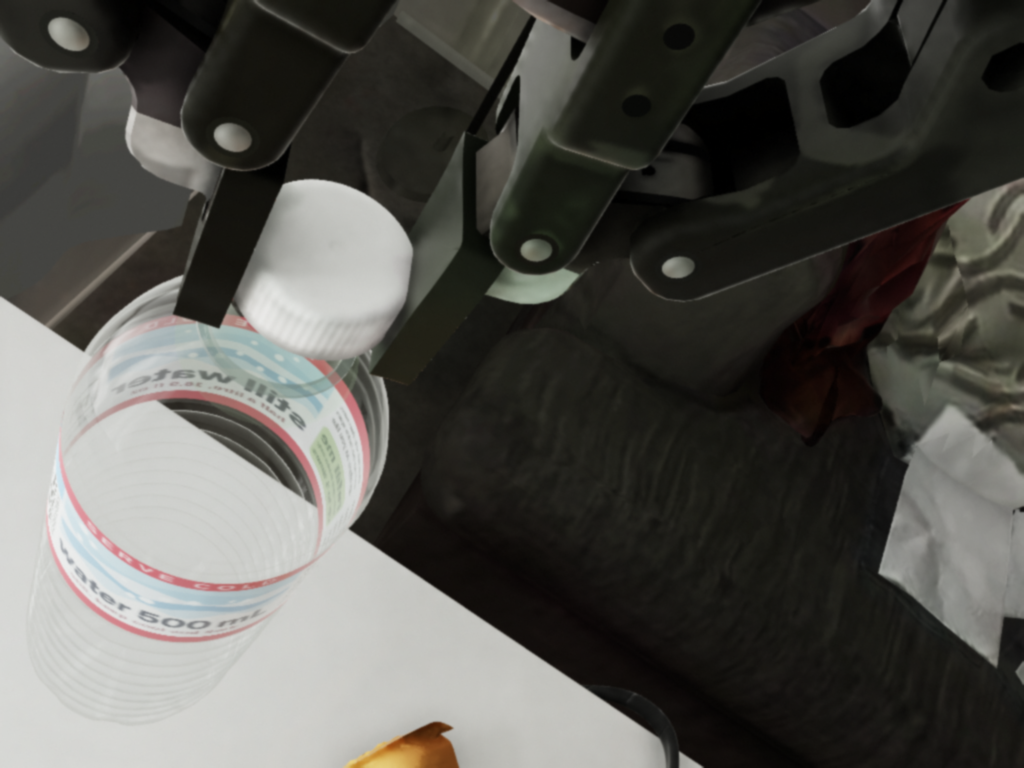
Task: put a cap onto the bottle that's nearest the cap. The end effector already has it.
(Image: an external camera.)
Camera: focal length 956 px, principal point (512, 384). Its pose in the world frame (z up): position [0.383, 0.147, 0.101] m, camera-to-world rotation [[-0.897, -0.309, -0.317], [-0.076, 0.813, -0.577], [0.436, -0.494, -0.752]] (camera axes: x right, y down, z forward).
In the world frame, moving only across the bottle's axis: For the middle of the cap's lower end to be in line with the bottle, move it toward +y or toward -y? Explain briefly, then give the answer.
Move to the right ≈ -2.4 mm, along [-0.99, 0.14, 0.00]
Move further from the camera ≈ 1.4 mm, along [-0.14, -0.99, 0.00]
y: -2.4 × 0.14 + 1.4 × -0.99 = -1.7 mm
Answer: -y
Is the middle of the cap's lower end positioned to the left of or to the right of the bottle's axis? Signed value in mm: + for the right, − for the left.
2.4
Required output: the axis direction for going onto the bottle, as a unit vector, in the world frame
[0.00, 0.00, -1.00]
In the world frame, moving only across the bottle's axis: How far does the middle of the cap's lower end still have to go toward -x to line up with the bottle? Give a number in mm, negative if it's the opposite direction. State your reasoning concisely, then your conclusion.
Move to the right ≈ -2.4 mm, along [-0.99, 0.14, 0.00]
Move further from the camera ≈ 1.4 mm, along [-0.14, -0.99, 0.00]
x: -2.4 × -0.99 + 1.4 × -0.14 = 2.2 mm
Answer: -2.2
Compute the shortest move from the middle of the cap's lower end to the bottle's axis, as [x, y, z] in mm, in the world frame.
[2.2, -1.7, 0.0]
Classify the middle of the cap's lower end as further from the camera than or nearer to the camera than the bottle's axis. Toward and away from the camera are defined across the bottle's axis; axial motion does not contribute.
Nearer
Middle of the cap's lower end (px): (315, 286)
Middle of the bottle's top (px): (281, 323)
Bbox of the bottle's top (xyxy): [198, 257, 358, 393]
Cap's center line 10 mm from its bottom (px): (334, 250)
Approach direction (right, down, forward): [-0.44, 0.49, 0.75]
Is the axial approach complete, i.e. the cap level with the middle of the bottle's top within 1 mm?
No
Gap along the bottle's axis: 14.7 mm
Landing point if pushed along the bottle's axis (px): (291, 335)
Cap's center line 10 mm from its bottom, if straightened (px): (334, 248)
